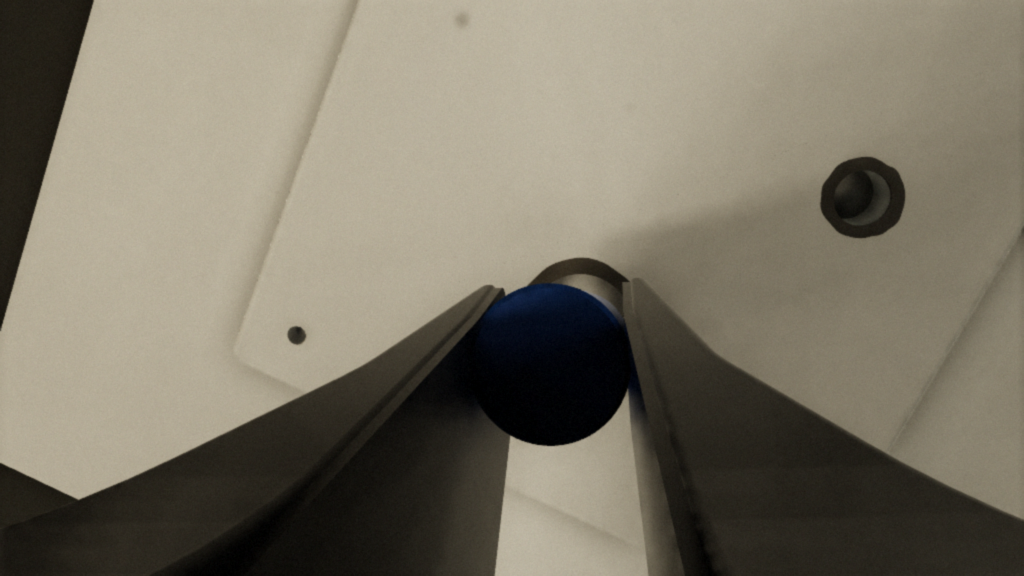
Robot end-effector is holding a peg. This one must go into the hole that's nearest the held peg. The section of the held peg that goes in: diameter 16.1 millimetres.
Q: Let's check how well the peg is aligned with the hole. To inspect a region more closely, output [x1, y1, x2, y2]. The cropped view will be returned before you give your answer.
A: [330, 150, 740, 560]
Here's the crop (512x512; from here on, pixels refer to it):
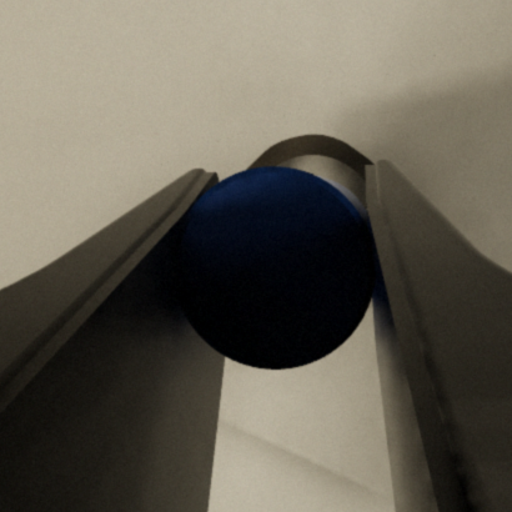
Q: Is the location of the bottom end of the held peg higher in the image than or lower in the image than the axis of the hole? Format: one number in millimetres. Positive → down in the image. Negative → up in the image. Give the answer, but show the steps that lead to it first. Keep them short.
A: Leading end at (309, 239), hole at (312, 216)
Gap along the axis ≈ 9.9 mm
Pushed straight in, it lands at (313, 219)
Its miss has a component of 3.2 px down in the image
Scale that way ≈ 7.12 px/mm
Offset = 3.2 / 7.12 = 0.4 mm
Answer: 0.4
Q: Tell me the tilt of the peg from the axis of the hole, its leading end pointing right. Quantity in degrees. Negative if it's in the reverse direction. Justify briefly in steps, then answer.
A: Leading end at (309, 239)
30 mm back along its center line: (290, 252)
If it were straight, that would be at (294, 321)
The difference has a component of 5.5 px left
At about 10.19 px/mm, that's 5.5 / 10.19 = 0.5 mm
Its tail end leans asin(0.5 / 30) = 1° that way, so its leading end points right
Answer: 1
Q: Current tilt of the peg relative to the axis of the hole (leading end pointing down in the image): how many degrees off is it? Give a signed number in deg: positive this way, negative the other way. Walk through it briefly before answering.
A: Leading end at (309, 239)
30 mm back along its center line: (290, 252)
If it were straight, that would be at (294, 321)
The difference has a component of 65.8 px up in the image
At about 9.73 px/mm, that's 65.8 / 9.73 = 6.8 mm
Its tail end leans asin(6.8 / 30) = 13° that way, so its leading end points down in the image
Answer: 13
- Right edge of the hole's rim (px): (376, 218)
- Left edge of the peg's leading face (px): (246, 237)
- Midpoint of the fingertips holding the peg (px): (286, 194)
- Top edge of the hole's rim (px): (313, 154)
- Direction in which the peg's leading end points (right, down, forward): [0.14, 0.02, 0.99]
